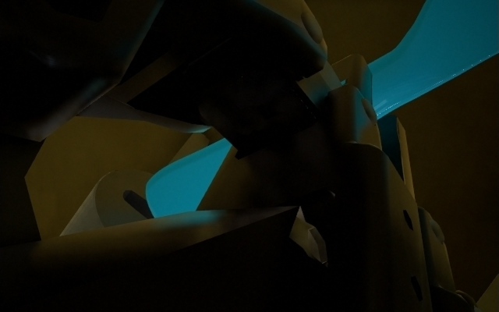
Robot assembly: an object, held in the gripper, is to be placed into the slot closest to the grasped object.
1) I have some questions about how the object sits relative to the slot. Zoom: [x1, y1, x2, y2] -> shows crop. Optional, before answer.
[80, 140, 240, 300]
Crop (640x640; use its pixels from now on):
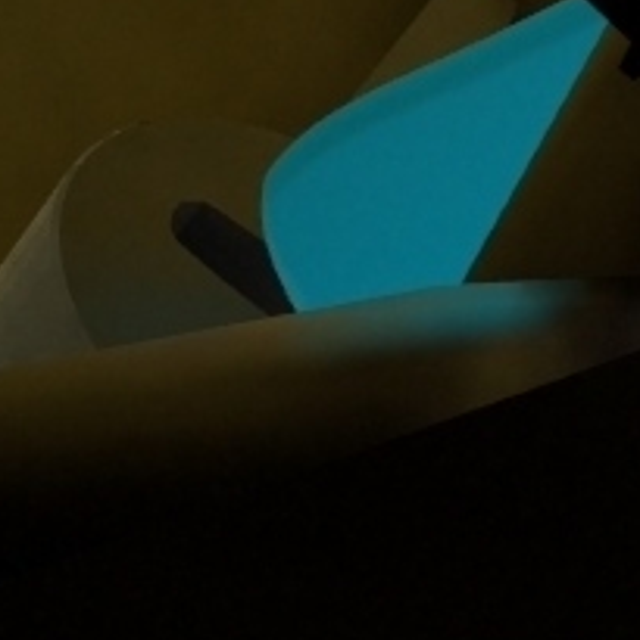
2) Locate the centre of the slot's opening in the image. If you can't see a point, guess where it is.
[309, 307]
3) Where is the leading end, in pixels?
[308, 302]
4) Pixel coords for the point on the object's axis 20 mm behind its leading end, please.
[489, 201]
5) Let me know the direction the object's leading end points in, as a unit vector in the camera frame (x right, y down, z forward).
[-0.82, 0.47, 0.34]
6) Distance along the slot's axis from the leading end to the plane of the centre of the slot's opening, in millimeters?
1.7 mm
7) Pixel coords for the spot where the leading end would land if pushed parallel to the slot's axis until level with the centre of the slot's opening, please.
[298, 315]
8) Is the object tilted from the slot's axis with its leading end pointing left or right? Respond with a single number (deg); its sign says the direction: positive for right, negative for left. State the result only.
-18
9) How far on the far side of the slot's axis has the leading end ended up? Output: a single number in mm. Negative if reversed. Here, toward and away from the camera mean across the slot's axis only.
-1.8
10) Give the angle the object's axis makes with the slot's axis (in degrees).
18 degrees
